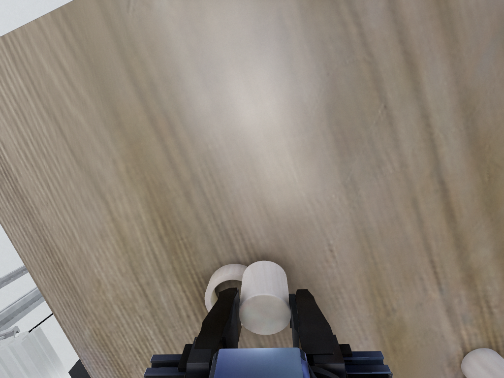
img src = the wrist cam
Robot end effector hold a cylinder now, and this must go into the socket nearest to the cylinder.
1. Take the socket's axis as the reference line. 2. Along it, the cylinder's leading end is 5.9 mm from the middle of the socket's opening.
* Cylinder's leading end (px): (264, 279)
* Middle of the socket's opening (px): (233, 301)
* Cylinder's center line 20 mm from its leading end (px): (264, 301)
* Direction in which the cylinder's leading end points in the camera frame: [0.04, -0.33, 0.94]
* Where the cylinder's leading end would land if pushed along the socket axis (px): (264, 274)
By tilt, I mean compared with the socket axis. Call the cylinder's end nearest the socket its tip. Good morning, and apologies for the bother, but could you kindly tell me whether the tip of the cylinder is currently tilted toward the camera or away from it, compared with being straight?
Toward
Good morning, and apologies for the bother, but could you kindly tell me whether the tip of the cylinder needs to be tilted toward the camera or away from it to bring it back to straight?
Away
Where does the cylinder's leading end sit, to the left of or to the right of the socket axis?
Right
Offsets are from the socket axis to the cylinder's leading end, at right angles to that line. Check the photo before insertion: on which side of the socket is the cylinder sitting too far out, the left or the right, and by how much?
The right, 19 mm
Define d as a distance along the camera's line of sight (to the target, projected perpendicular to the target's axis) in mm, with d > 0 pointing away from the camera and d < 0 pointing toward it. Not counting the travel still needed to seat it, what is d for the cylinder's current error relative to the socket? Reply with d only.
-22
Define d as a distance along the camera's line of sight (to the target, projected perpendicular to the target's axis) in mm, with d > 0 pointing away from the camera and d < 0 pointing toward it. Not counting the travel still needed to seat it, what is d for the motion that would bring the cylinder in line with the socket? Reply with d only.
22
